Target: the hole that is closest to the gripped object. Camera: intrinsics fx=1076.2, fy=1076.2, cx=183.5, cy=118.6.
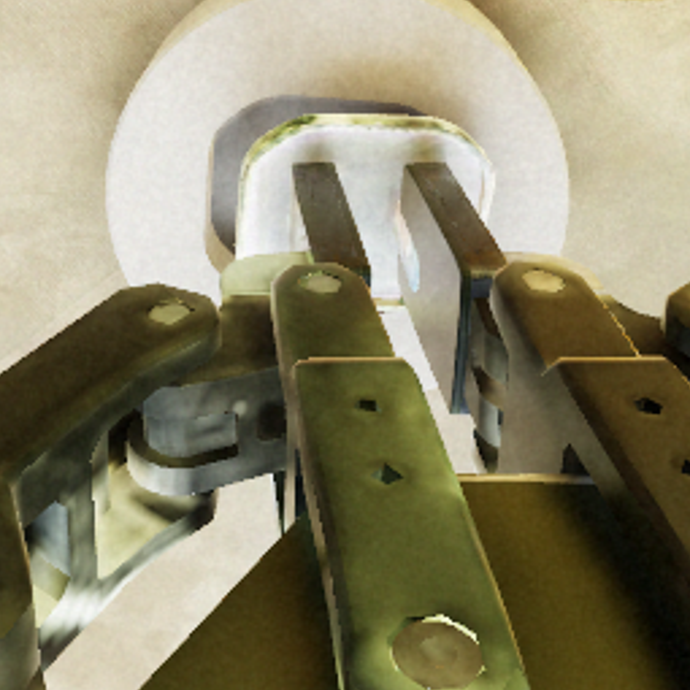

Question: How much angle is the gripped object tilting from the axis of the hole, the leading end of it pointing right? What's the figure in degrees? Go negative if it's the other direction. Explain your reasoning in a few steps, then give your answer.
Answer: Leading end at (359, 210)
10 mm back along its center line: (369, 245)
If it were straight, that would be at (361, 235)
The difference has a component of 7.7 px right
At about 6.55 px/mm, that's 7.7 / 6.55 = 1.2 mm
Its back end leans asin(1.2 / 10) = 7° that way, so its leading end points left
Answer: -7
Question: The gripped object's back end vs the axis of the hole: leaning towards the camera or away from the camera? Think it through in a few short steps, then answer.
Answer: If it were straight, the gripped object would be seen about 22° from end-on
It's seen about 34° from end-on
Its back end leans 34 - 22 = 12° away from the camera, so its leading end points towards the camera
Answer: Away
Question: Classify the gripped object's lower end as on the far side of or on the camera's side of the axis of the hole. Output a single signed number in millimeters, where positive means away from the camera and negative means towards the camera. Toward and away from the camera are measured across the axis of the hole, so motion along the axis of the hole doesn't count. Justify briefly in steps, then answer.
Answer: Leading end at (359, 210), hole at (330, 207)
Gap along the axis ≈ 5.0 mm
Pushed straight in, it lands at (358, 198)
Its miss has a component of 8.0 px towards the camera
Scale that way ≈ 5.53 px/mm
Offset = 8.0 / 5.53 = 1.4 mm
Answer: -1.4
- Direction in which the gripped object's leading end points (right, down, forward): [-0.01, -0.47, 0.88]
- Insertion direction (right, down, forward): [0.13, -0.30, 0.94]
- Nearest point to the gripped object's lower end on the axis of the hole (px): (330, 219)
